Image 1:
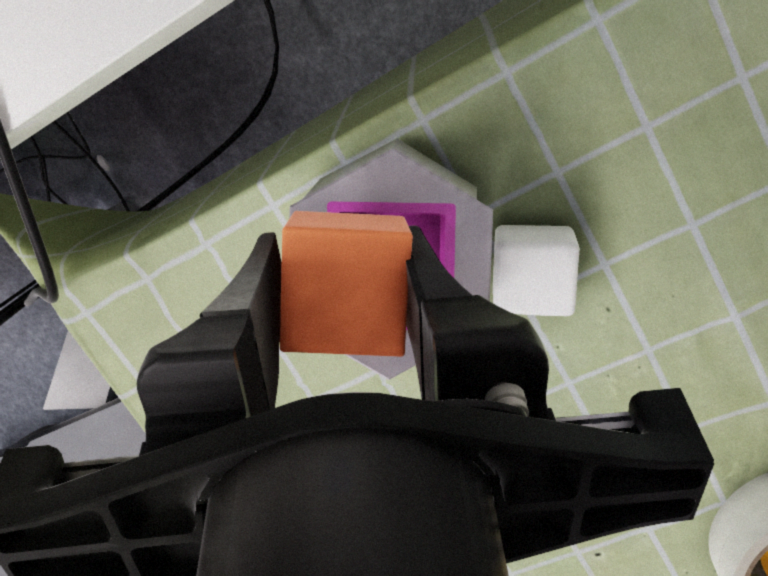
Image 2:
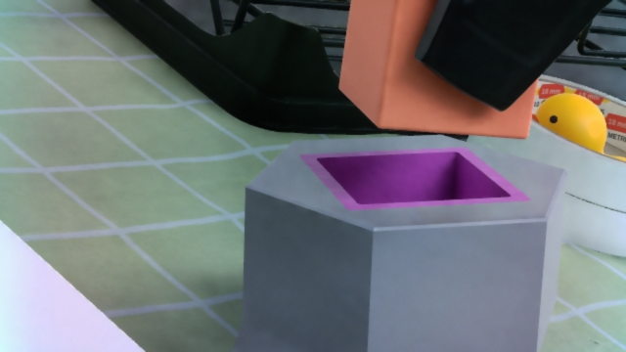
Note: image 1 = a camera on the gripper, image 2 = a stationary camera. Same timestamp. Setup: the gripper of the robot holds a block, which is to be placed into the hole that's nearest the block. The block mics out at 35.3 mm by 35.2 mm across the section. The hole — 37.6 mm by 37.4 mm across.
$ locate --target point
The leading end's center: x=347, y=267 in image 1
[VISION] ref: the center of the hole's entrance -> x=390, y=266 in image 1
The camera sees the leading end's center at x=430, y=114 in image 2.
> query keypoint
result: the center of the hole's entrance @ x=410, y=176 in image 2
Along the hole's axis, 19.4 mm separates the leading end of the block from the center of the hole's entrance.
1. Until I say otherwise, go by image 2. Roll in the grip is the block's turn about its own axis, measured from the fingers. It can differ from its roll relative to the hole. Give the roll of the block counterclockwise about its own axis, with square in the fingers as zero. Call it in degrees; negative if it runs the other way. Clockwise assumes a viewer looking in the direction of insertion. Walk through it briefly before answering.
Across its leading end, its midline runs from x=356, y=109 to x=502, y=120
Square in the fingers, that would run from x=359, y=111 to x=498, y=117
So it's rolled about 7° clockwise
Answer: -7
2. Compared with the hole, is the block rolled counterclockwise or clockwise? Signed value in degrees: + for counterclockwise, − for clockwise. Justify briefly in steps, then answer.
Across its leading end, its midline runs from x=356, y=109 to x=502, y=120
Matched to the hole, that would run from x=356, y=109 to x=501, y=119
So it's rolled about 2° clockwise
Answer: -2
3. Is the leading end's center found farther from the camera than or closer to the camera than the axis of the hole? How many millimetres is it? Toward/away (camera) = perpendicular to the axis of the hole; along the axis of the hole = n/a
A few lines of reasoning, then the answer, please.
Leading end at x=430, y=114, hole at x=410, y=176
Gap along the axis ≈ 19.4 mm
Pushed straight in, it lands at x=425, y=196
Its miss has a component of 18.5 px closer to the camera
Scale that way ≈ 1.26 px/mm
Offset = 18.5 / 1.26 = 14.7 mm
Answer: 14.7 mm closer
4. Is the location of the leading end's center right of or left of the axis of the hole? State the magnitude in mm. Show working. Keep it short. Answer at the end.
Leading end at x=430, y=114, hole at x=410, y=176
Gap along the axis ≈ 19.4 mm
Pushed straight in, it lands at x=425, y=196
Its miss has a component of 15.6 px right
Scale that way ≈ 4.25 px/mm
Offset = 15.6 / 4.25 = 3.7 mm
Answer: 3.7 mm right
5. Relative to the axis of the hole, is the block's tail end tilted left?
No
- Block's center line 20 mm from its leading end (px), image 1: x=346, y=281
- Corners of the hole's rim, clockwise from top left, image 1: x=337, y=211, x=446, y=213, x=443, y=320, x=336, y=319
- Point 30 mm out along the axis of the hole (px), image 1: x=395, y=276
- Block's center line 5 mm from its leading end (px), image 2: x=433, y=93
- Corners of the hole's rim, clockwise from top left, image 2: x=315, y=157, x=457, y=151, x=512, y=196, x=358, y=204
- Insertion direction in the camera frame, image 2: [-0.03, 0.95, 0.29]
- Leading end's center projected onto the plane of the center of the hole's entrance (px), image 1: x=347, y=261
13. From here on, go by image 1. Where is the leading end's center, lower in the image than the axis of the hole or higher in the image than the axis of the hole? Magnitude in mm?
1.7 mm higher
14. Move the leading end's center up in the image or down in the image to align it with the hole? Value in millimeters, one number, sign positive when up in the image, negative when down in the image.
-1.7
